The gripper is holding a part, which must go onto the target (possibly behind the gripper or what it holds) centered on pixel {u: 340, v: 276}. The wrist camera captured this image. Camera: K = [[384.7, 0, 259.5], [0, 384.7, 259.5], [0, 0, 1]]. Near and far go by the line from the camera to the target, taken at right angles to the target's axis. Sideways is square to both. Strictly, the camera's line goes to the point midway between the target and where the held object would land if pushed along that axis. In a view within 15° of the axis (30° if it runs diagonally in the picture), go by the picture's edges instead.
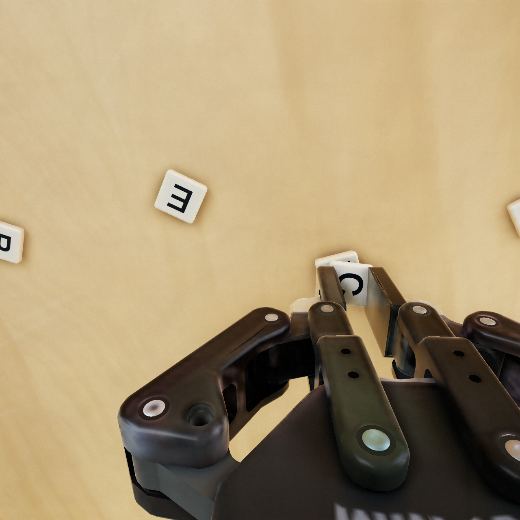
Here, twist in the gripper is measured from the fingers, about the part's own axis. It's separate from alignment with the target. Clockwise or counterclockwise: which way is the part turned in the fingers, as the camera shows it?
clockwise

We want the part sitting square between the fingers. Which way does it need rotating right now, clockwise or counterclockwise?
It needs rotating counterclockwise, by 6.1°.

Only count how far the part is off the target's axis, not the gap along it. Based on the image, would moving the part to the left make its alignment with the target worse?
No

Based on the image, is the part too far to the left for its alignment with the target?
No

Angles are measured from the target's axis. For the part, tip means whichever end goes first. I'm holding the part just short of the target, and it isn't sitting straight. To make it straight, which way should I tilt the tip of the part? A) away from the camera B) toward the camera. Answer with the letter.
B

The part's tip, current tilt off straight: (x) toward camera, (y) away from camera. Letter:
y

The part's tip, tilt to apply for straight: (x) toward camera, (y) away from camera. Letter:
x

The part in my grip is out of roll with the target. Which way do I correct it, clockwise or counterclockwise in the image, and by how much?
Counterclockwise, by 22.4°.

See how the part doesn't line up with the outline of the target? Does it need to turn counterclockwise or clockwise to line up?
counterclockwise

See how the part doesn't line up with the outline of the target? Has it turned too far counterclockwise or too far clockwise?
clockwise
